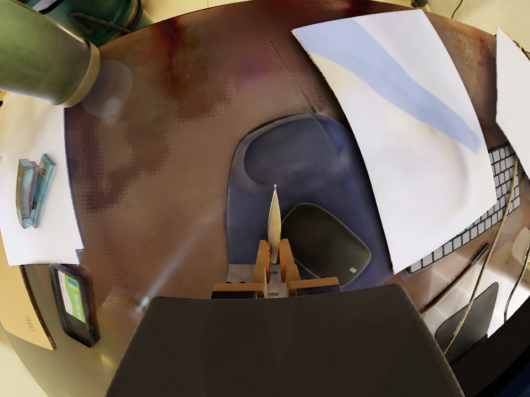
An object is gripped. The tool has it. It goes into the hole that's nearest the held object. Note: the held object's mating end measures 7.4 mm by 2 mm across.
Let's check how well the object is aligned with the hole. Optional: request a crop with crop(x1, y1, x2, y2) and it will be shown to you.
crop(210, 230, 310, 330)
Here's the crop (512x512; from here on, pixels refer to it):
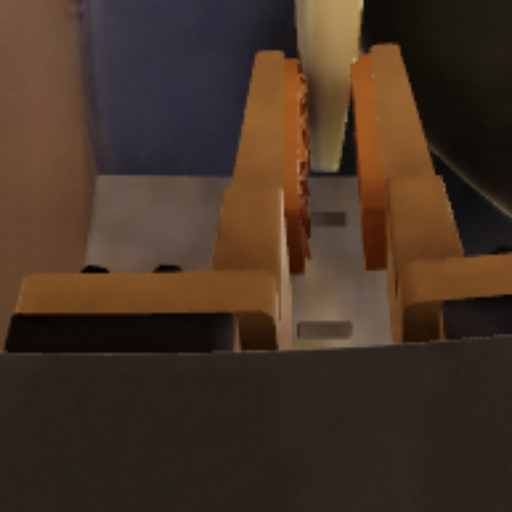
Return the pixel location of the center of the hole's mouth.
(322, 219)
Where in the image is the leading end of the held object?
(324, 168)
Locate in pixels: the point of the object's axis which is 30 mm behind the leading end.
(328, 16)
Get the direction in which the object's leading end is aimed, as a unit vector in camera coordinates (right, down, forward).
[0.00, 0.89, 0.45]
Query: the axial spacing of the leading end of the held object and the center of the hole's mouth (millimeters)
13.8 mm
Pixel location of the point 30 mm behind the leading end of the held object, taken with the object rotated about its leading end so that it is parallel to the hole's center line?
(327, 35)
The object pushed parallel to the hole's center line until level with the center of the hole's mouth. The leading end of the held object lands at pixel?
(323, 219)
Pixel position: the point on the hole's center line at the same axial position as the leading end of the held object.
(323, 167)
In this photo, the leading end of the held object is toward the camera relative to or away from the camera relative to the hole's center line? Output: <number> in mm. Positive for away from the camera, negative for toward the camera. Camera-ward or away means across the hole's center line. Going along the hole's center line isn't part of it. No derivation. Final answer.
0.0
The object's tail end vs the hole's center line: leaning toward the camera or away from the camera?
away
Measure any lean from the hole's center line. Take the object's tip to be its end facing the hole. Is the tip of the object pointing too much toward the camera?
Yes
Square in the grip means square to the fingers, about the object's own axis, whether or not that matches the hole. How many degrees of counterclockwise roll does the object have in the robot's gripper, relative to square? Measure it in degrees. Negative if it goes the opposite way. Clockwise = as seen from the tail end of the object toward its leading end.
-1
